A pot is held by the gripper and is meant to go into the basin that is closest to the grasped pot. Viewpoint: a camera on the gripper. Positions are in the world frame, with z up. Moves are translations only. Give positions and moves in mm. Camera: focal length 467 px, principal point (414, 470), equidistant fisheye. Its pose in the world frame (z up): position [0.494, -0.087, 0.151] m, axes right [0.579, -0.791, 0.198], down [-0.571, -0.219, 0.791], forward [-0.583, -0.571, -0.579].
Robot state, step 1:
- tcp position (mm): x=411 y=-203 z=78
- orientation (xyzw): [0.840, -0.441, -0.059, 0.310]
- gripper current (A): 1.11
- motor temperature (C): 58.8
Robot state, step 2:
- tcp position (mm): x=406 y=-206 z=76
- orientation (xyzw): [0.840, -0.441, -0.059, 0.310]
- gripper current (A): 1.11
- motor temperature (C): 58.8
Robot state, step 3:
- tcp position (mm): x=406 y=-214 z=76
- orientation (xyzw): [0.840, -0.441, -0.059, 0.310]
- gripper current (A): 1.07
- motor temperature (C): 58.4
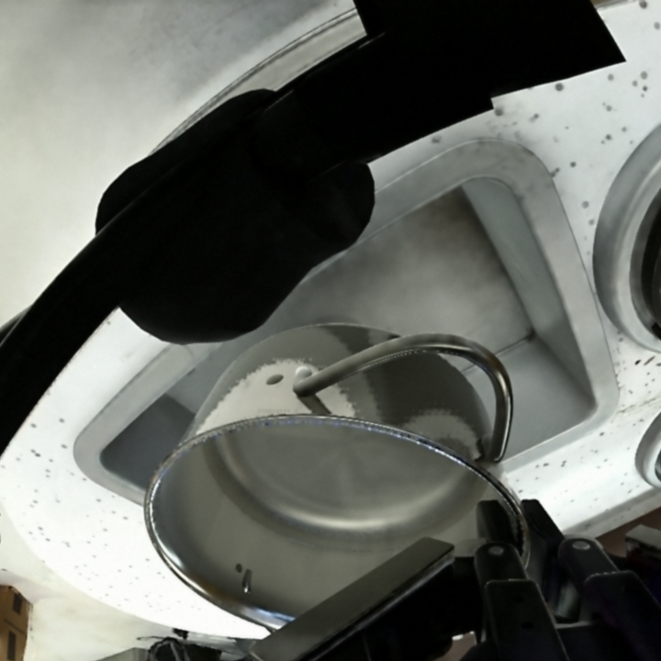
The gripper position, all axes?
x=406 y=-214 z=76

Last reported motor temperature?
58.4 C

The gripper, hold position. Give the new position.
x=406 y=-214 z=76

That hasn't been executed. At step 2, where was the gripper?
x=406 y=-206 z=76
